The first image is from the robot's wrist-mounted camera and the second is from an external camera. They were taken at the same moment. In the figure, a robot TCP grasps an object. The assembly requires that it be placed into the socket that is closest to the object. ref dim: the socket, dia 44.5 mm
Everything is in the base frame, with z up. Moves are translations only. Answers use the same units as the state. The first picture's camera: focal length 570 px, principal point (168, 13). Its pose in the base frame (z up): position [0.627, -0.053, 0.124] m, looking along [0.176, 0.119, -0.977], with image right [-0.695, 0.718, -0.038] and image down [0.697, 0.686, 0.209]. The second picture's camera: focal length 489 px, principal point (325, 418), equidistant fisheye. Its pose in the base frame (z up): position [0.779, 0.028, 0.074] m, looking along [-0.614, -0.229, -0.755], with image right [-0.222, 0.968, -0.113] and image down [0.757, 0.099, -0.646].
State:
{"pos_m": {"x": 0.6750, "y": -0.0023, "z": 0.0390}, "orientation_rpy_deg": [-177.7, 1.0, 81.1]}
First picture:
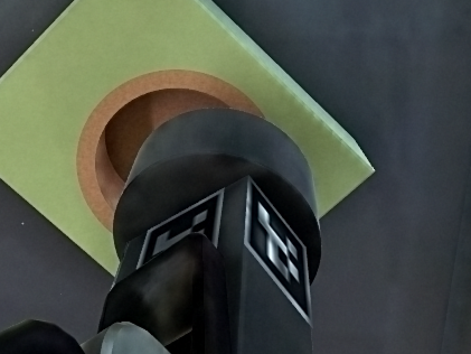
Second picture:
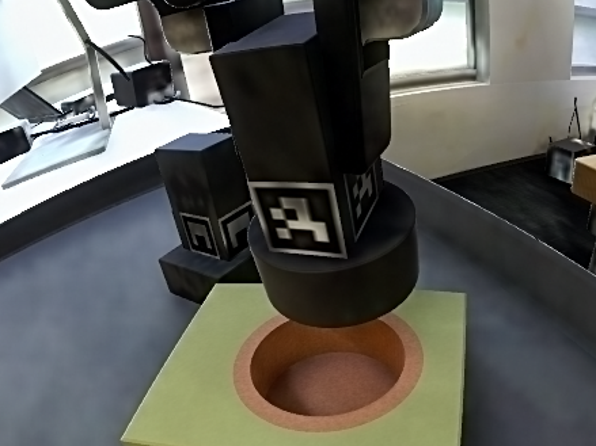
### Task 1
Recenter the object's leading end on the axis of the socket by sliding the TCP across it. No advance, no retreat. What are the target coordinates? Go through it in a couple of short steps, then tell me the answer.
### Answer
Now at {"x": 0.6750, "y": -0.0023, "z": 0.0390}
Move by {"x": 0.0114, "y": -0.0039, "z": 0.0000}
x: 0.6750 + 0.0114 = 0.6864
y: -0.0023 - 0.0039 = -0.0062
z: 0.0390 + 0.0000 = 0.0390
So: {"x": 0.6864, "y": -0.0062, "z": 0.0390}
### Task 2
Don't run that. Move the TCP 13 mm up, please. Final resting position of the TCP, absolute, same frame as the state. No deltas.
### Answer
{"x": 0.6750, "y": -0.0023, "z": 0.0520}
